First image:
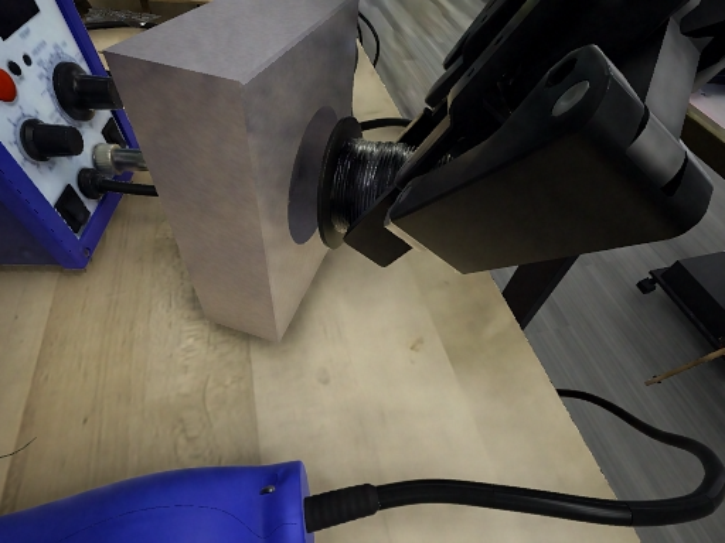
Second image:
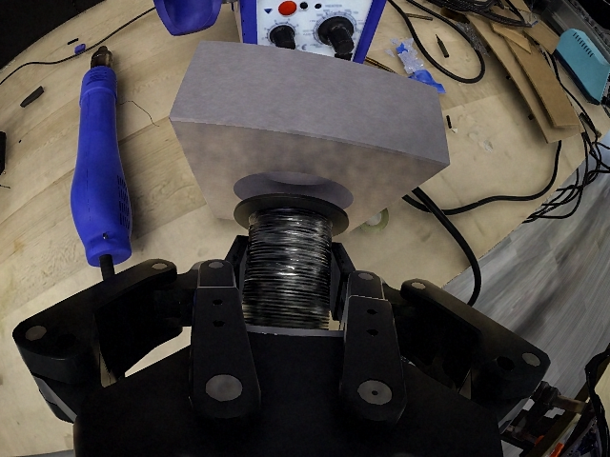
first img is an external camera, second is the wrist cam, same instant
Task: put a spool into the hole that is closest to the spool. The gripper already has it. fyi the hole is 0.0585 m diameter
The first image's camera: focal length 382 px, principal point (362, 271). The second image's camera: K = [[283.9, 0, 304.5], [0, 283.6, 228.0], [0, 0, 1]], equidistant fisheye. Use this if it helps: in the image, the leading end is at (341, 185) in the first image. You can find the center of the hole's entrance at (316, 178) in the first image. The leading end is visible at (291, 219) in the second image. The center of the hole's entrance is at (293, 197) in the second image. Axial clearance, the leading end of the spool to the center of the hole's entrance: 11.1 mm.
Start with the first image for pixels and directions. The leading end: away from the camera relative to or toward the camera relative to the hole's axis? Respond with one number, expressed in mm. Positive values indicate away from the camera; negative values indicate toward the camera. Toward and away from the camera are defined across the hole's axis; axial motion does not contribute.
+0.4
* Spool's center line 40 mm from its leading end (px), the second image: (284, 303)
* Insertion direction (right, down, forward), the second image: [0.08, -0.97, 0.24]
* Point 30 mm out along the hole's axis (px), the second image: (287, 258)
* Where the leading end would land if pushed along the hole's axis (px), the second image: (293, 197)
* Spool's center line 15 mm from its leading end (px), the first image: (375, 190)

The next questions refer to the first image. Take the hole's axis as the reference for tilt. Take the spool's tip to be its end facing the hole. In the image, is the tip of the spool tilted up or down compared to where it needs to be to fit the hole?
down

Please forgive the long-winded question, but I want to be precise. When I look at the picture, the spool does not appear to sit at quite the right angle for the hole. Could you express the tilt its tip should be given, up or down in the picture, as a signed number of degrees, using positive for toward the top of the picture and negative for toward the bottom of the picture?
+5°
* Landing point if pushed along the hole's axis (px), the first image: (316, 178)
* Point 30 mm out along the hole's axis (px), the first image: (384, 195)

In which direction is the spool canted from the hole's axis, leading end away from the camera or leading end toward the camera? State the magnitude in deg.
Away, 4°
